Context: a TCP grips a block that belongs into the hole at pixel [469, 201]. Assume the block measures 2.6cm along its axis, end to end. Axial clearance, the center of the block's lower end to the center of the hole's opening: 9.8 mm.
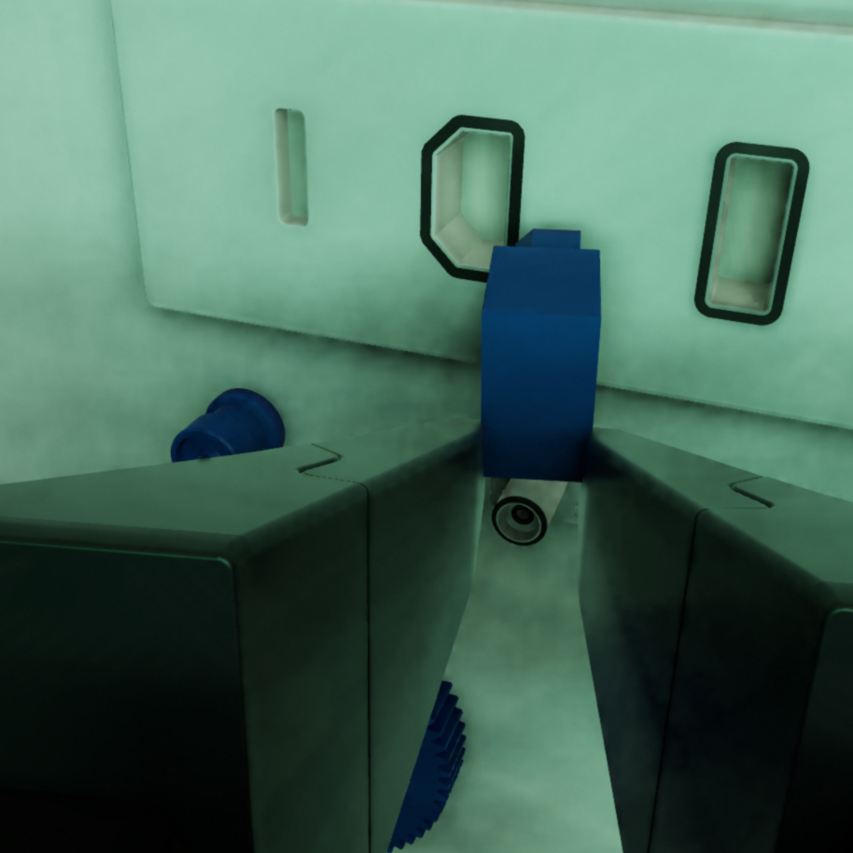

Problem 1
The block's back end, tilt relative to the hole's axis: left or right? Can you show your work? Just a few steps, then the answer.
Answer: Leading end at (545, 289)
20 mm back along its center line: (539, 371)
If it were straight, that would be at (501, 350)
The difference has a component of 37.9 px right
At about 8.74 px/mm, that's 37.9 / 8.74 = 4.3 mm
Its back end leans asin(4.3 / 20) = 12° that way, so its leading end points left
=> right
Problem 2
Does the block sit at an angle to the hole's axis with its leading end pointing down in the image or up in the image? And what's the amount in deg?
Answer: up, 6°
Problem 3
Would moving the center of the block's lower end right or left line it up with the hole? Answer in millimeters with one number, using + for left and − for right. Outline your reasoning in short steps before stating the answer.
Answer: Leading end at (545, 289), hole at (469, 201)
Gap along the axis ≈ 9.8 mm
Pushed straight in, it lands at (563, 264)
Its miss has a component of 95.5 px right
Scale that way ≈ 7.12 px/mm
Offset = 95.5 / 7.12 = 13.4 mm
=> +13.4
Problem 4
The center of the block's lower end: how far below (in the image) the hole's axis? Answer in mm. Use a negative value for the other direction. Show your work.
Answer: Leading end at (545, 289), hole at (469, 201)
Gap along the axis ≈ 9.8 mm
Pushed straight in, it lands at (563, 264)
Its miss has a component of 54.4 px down in the image
Scale that way ≈ 7.09 px/mm
Offset = 54.4 / 7.09 = 7.7 mm
=> +7.7
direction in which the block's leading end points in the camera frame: [0.10, -0.54, 0.83]
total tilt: 14°
